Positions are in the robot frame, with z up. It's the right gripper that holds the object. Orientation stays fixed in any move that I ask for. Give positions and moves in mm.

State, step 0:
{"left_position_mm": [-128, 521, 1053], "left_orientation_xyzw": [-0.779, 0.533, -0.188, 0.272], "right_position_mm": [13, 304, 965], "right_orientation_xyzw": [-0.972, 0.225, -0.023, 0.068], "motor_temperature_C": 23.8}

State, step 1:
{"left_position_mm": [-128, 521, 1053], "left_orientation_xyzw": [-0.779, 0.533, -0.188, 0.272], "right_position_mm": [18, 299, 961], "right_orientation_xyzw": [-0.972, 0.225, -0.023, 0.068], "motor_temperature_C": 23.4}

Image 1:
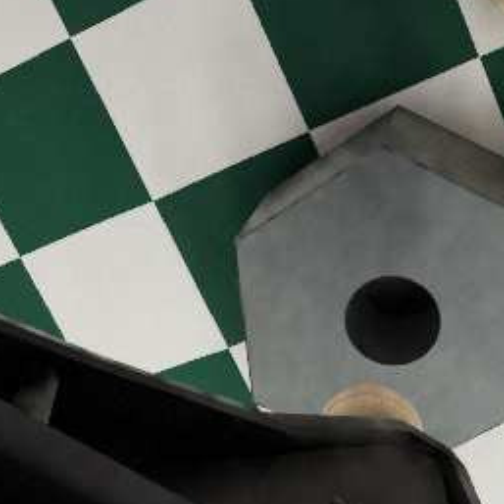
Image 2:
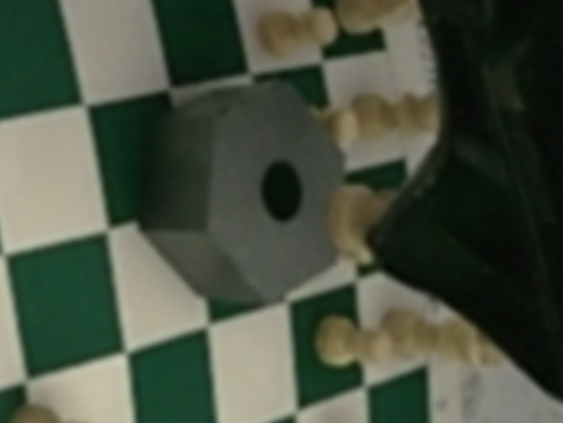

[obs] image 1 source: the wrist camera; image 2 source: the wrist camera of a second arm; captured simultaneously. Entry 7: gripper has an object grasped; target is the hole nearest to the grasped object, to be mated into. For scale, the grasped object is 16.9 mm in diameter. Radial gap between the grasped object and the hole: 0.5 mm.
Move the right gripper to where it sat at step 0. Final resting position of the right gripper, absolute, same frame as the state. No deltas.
[13, 304, 965]
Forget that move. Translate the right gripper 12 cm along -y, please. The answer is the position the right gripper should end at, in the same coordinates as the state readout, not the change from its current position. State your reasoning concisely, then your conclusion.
Now at [18, 299, 961]
Move by [0, -120, 0]
x: 18 + 0 = 18
y: 299 - 120 = 179
z: 961 + 0 = 961
Final answer: [18, 179, 961]
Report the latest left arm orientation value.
[-0.779, 0.533, -0.188, 0.272]
